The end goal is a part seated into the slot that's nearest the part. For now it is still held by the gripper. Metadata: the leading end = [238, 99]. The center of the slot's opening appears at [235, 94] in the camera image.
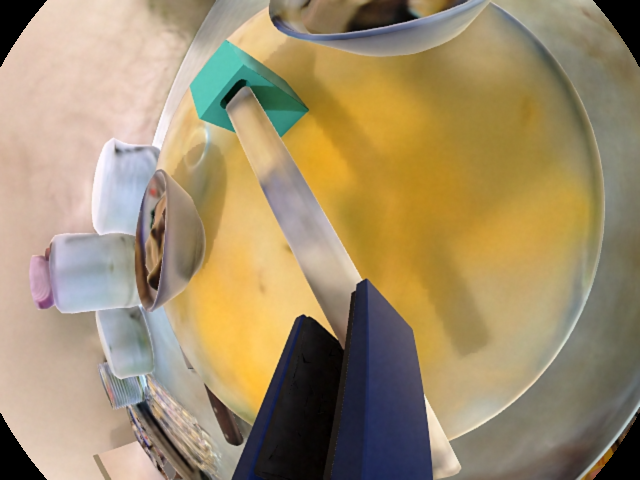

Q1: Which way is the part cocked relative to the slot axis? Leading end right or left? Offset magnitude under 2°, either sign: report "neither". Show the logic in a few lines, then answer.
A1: Leading end at [238, 99]
50 mm back along its center line: [271, 163]
If it were straight, that would be at [272, 162]
The difference has a component of 0.8 px left
At about 2.43 px/mm, that's 0.8 / 2.43 = 0.3 mm
Its rear end leans asin(0.3 / 50) = 0° that way
Answer: neither
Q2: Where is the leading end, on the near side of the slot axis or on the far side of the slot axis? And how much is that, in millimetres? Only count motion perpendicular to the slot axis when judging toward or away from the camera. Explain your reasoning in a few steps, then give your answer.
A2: Leading end at [238, 99], slot at [235, 94]
Gap along the axis ≈ 1.9 mm
Pushed straight in, it lands at [237, 97]
Its miss has a component of 3.8 px to the far side
Scale that way ≈ 1.44 px/mm
Offset = 3.8 / 1.44 = 2.6 mm
Answer: far side, 2.6 mm
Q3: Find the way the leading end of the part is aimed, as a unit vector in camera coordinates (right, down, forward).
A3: [-0.46, -0.84, 0.28]
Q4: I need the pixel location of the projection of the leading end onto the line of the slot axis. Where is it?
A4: [236, 96]
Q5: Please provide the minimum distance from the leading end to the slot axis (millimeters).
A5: 2.6 mm
